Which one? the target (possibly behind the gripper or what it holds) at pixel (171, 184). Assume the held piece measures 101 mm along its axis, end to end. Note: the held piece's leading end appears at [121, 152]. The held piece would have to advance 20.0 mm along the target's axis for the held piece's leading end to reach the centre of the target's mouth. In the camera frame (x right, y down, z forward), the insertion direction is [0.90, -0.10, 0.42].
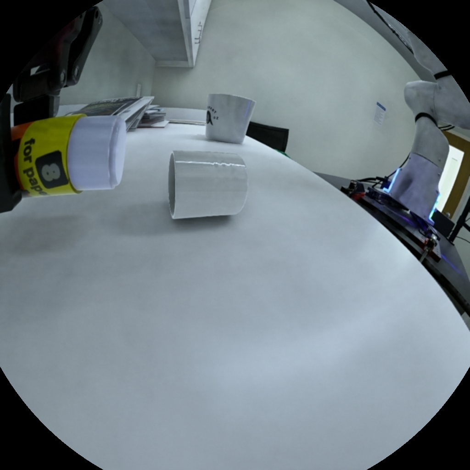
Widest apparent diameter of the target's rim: 64 px
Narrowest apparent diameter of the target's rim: 7 px
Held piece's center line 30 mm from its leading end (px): [50, 156]
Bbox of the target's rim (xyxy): [168, 152, 175, 216]
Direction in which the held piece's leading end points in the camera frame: [0.89, -0.03, 0.46]
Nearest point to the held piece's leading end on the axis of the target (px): [124, 187]
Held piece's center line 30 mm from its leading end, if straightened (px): [50, 162]
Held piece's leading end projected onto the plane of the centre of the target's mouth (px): [174, 150]
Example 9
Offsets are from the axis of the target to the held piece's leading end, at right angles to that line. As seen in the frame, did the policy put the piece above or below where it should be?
Above
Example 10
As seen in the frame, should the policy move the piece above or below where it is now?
Below
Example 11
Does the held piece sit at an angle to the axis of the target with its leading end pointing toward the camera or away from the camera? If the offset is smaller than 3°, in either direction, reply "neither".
neither
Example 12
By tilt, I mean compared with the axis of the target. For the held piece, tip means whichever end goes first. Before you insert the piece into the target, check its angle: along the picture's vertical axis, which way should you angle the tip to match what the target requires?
Up
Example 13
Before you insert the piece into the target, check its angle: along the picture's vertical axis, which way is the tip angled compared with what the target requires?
Down
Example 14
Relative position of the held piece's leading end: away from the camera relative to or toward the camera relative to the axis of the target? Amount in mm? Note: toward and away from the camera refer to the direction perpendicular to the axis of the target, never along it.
Can't tell exactly from this view: probably between 10.0 mm toward and 4.0 mm away. A closer look or another angle would help.
